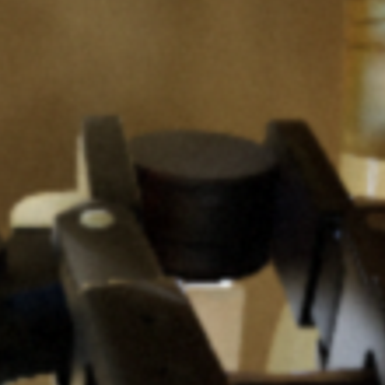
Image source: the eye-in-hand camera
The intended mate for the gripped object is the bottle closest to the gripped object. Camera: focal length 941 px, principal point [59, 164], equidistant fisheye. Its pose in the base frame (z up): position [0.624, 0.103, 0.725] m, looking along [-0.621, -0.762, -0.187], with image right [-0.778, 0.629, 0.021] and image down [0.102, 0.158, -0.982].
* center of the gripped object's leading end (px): [190, 249]
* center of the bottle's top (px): [176, 287]
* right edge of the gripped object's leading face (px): [270, 255]
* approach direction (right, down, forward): [-0.02, 0.98, 0.19]
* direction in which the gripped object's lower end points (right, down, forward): [-0.02, 0.95, 0.32]
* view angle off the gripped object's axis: 67 degrees
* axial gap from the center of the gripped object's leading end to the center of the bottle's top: 6.7 mm
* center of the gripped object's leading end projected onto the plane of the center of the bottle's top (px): [188, 284]
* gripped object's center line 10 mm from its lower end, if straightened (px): [193, 196]
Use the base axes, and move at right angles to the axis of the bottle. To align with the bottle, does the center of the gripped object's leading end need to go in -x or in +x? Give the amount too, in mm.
3.3 mm +x
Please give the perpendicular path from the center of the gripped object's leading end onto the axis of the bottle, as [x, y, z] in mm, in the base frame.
[3.3, 0.0, 0.0]
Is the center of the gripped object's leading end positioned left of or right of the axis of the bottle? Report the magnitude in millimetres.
2.2 mm right
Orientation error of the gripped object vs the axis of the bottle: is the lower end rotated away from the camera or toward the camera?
away
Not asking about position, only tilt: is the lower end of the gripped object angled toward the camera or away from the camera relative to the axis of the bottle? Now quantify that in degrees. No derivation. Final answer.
8 degrees away
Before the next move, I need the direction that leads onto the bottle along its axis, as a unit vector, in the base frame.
[0.00, 0.00, -1.00]
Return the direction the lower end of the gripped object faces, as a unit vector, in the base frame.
[-0.08, -0.11, -0.99]
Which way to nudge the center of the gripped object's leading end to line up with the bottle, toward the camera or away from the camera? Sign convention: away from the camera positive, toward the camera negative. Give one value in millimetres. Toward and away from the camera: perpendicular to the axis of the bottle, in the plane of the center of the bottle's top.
-2.4
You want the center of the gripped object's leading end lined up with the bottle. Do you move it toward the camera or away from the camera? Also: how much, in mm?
2.4 mm toward
